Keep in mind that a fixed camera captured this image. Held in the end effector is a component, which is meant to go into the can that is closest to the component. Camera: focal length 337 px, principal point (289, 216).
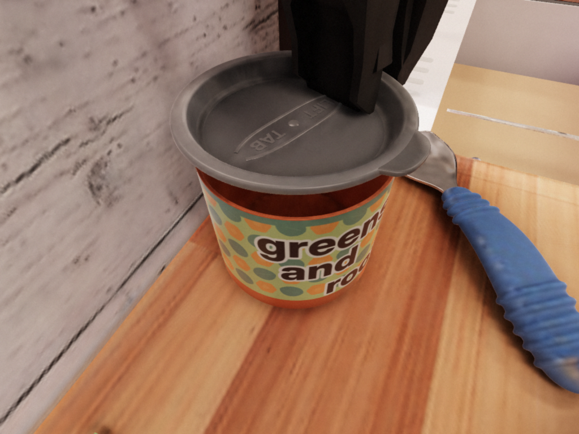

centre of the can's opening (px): (296, 142)
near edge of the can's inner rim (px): (296, 217)
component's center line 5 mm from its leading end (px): (293, 109)
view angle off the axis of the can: 53 degrees
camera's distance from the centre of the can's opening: 10.8 cm
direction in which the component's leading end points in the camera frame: [0.00, 0.65, 0.76]
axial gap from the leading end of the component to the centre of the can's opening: 9 mm
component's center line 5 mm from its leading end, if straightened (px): (293, 109)

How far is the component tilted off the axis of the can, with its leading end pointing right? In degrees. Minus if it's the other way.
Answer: 0

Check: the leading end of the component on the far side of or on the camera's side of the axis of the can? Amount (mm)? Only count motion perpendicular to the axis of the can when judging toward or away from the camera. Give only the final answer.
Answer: 4 mm to the camera's side
